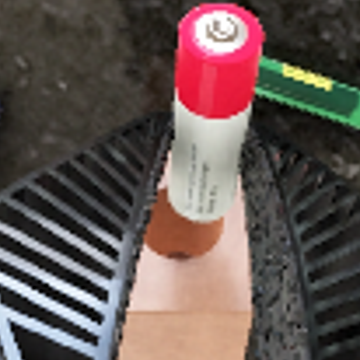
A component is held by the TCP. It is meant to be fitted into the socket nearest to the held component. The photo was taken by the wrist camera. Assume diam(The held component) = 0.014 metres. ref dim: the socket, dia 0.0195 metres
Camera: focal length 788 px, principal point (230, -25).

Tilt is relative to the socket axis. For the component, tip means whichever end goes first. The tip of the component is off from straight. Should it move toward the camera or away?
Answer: toward

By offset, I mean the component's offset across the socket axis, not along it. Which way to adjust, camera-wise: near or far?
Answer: Far.

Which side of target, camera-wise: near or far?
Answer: Near.

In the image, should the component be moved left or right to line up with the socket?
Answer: Left

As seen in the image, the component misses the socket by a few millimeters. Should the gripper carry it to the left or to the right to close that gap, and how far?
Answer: To the left, 4 mm
